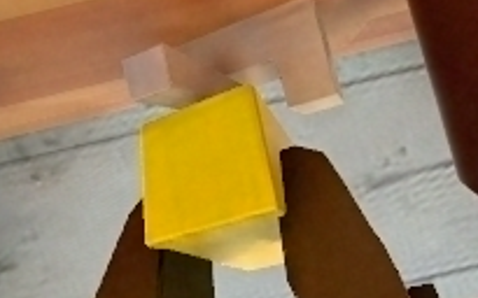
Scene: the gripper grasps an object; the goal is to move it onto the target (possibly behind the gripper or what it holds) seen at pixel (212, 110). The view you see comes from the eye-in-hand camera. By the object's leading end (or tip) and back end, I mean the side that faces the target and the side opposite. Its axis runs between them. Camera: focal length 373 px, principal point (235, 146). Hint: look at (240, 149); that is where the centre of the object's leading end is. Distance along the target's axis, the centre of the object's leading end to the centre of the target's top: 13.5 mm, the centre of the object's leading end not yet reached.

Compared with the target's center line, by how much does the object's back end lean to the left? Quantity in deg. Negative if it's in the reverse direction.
4

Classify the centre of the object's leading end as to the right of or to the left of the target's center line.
right

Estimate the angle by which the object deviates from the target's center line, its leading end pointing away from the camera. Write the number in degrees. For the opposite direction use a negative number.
23

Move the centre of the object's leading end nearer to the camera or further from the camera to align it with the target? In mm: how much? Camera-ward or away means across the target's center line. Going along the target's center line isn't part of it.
Unclear from this view: probably between 9 mm nearer and 7 mm further. A closer look or another angle would help.
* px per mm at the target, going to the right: 3.4
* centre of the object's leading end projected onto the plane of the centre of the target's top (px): (229, 105)
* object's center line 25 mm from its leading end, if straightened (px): (261, 233)
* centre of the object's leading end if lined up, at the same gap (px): (223, 154)
